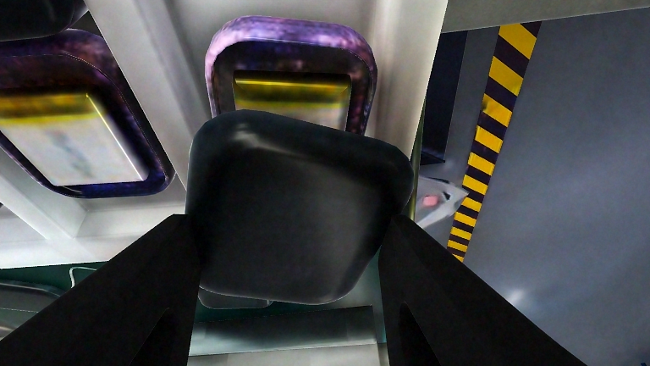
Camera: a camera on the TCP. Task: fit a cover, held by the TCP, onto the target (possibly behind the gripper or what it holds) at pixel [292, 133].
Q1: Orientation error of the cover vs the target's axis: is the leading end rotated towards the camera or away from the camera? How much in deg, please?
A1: Away, 9.0°
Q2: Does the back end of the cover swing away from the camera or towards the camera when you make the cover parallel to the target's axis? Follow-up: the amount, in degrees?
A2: Away, 9.0°
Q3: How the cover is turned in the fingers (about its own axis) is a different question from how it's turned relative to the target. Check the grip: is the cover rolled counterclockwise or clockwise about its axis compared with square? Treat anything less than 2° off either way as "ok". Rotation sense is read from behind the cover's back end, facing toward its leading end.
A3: Clockwise
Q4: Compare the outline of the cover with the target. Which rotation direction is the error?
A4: Clockwise
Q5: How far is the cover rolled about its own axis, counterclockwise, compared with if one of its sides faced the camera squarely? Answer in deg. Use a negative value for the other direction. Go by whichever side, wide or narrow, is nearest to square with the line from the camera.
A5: -12.4
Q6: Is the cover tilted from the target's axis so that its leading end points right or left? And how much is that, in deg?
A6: 0.0°
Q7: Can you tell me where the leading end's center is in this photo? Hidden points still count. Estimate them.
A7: (289, 226)
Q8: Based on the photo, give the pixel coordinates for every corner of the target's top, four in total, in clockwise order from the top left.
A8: (229, 78), (353, 84), (339, 175), (244, 173)
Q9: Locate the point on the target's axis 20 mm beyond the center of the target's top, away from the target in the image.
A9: (290, 195)
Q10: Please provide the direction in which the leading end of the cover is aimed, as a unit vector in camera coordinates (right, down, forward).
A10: [-0.06, -0.63, 0.77]
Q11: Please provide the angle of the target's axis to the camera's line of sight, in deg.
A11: 40.0°
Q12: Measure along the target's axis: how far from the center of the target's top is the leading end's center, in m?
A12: 0.0277 m
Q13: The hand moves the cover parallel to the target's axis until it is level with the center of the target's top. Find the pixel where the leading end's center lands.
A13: (292, 133)
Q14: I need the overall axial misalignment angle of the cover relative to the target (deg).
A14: 9.0°
